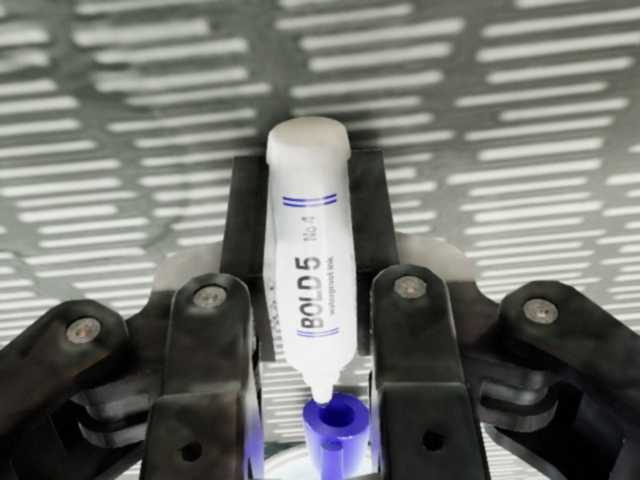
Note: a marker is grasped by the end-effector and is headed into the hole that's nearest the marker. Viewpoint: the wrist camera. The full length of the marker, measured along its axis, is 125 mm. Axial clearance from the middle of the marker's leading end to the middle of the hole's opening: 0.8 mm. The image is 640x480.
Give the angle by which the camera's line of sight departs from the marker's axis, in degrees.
24 deg
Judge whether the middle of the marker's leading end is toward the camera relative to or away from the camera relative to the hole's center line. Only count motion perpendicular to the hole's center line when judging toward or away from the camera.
Away
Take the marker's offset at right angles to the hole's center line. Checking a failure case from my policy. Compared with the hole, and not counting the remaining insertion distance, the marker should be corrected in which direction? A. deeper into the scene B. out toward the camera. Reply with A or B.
B
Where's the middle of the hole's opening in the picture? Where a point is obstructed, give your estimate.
[336, 414]
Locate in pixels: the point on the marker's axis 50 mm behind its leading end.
[318, 329]
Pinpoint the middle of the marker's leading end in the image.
[323, 406]
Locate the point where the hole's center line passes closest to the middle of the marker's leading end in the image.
[336, 413]
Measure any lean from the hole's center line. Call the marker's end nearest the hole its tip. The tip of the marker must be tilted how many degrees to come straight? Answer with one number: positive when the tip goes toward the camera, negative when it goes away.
+2°
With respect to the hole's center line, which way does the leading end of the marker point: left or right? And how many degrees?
Right, 1 deg
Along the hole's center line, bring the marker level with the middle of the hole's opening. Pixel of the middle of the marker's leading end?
[323, 407]
